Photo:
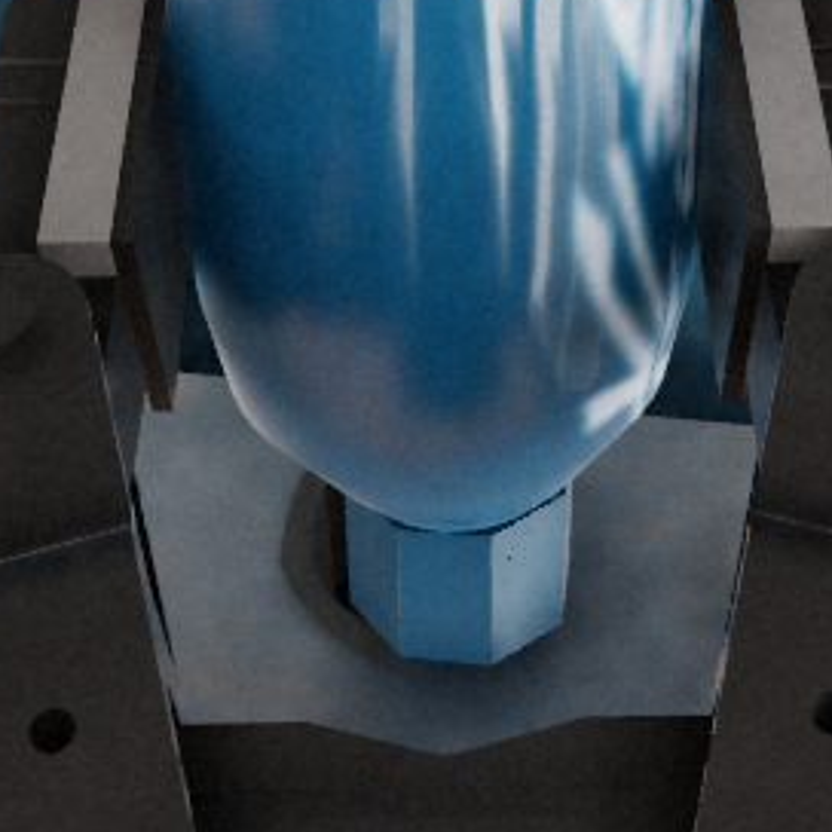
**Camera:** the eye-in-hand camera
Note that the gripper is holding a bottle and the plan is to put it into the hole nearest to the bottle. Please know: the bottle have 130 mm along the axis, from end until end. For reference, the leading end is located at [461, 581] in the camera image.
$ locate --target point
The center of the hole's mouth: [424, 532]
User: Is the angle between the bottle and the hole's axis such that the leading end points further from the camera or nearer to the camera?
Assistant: Nearer
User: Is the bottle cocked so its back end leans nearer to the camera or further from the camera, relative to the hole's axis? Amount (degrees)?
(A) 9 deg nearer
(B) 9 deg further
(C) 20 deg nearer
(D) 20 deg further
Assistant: B
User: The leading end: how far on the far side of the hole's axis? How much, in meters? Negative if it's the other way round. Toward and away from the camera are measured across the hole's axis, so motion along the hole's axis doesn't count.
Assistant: -0.0073
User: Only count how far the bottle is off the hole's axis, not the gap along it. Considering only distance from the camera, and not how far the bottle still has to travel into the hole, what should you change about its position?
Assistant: Move it farther from the camera
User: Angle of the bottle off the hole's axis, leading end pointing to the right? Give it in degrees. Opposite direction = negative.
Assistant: 0
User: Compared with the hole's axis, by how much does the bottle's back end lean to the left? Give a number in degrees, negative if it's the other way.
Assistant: 0
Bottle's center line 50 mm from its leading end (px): [448, 140]
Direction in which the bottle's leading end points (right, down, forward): [0.02, 0.87, 0.49]
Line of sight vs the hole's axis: 37 deg
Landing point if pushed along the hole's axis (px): [461, 592]
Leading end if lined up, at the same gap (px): [423, 521]
